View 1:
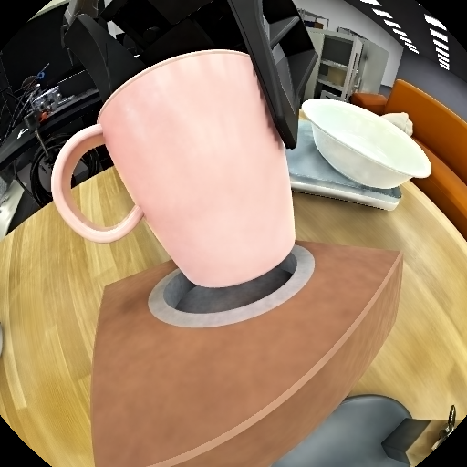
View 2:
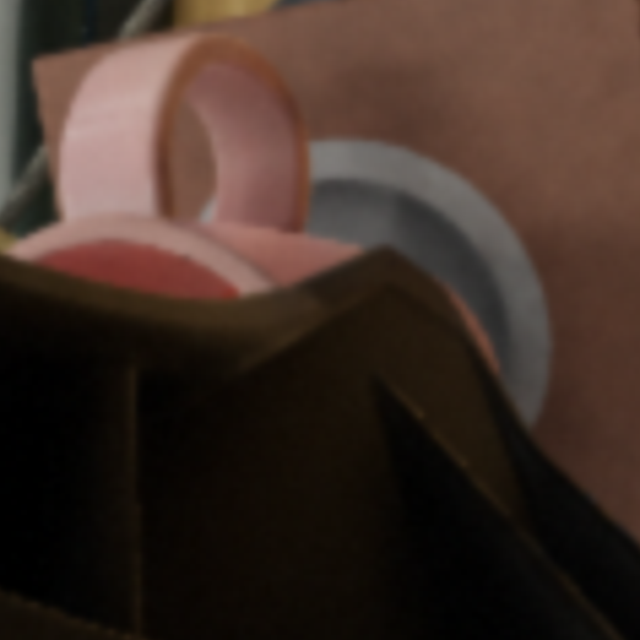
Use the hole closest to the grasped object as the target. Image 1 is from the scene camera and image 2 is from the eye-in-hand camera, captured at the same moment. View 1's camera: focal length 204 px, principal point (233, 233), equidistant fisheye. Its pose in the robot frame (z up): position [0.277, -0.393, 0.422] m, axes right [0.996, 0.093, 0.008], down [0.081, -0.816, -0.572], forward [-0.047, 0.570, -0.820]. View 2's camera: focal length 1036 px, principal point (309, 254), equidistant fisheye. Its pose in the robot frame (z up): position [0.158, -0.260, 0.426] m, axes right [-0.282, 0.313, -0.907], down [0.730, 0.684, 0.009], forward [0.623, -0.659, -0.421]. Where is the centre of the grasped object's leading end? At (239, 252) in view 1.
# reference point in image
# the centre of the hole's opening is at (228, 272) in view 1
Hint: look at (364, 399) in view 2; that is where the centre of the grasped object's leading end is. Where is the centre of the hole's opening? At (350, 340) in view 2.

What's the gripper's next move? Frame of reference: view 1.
Swing the grasped object's rear end 6 degrees right and 8 degrees away from the camera, pivoting on its leading end. Move the grasped object 6.5 mm left and 6.4 mm towards the camera. Then guide it straight in.
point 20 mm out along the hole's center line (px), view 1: (214, 223)
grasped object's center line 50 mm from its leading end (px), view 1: (193, 134)
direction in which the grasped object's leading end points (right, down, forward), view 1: [0.34, 0.88, 0.35]
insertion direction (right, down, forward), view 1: [0.25, 0.94, 0.21]
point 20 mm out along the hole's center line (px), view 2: (306, 378)
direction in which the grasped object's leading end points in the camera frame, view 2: [0.45, -0.06, 0.89]
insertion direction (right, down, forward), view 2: [0.36, -0.20, 0.91]
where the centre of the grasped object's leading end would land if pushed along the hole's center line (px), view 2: (373, 389)
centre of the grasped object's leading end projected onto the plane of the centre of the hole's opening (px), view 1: (242, 262)

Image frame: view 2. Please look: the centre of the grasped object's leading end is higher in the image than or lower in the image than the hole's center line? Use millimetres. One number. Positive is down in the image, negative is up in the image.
8.1

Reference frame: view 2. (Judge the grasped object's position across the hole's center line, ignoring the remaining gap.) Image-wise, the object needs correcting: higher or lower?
Higher

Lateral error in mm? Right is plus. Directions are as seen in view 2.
4.2 mm

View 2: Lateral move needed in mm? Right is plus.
-4.2 mm
